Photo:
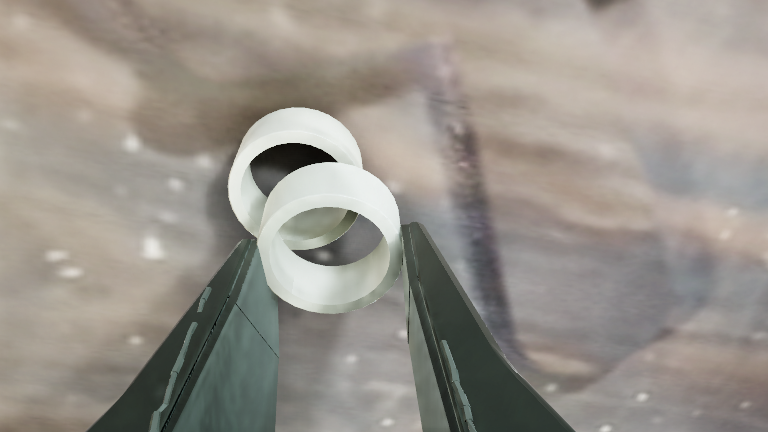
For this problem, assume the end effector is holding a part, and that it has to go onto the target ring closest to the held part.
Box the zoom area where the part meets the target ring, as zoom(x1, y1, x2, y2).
zoom(100, 0, 500, 400)
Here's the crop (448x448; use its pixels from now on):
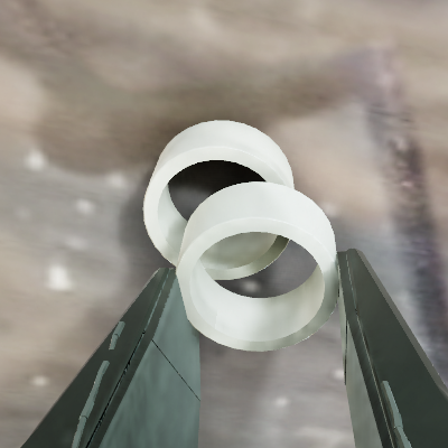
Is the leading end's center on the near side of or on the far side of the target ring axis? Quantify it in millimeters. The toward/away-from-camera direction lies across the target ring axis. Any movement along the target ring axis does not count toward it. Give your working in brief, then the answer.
Leading end at (259, 248), target ring at (219, 217)
Gap along the axis ≈ 2.6 mm
Pushed straight on, it lands at (260, 239)
Its miss has a component of 18.7 px to the far side
Scale that way ≈ 6.24 px/mm
Offset = 18.7 / 6.24 = 3.0 mm
Answer: Far side, 3.0 mm
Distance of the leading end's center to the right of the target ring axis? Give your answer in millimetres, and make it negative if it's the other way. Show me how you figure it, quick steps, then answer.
Leading end at (259, 248), target ring at (219, 217)
Gap along the axis ≈ 2.6 mm
Pushed straight on, it lands at (260, 239)
Its miss has a component of 42.3 px right
Scale that way ≈ 7.11 px/mm
Offset = 42.3 / 7.11 = 5.9 mm
Answer: 5.9
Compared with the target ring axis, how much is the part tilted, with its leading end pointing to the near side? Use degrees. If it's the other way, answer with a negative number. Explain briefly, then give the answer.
Leading end at (259, 248)
10 mm back along its center line: (257, 290)
If it were straight, that would be at (258, 287)
The difference has a component of 3.3 px to the far side
At about 6.63 px/mm, that's 3.3 / 6.63 = 0.5 mm
Its back end leans asin(0.5 / 10) = 3° that way, so its leading end points to the near side
Answer: 3
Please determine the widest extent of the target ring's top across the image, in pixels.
153 px
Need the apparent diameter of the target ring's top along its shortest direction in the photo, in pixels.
134 px
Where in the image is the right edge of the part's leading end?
(334, 255)
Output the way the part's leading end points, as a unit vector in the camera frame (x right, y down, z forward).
[-0.04, -0.53, 0.85]
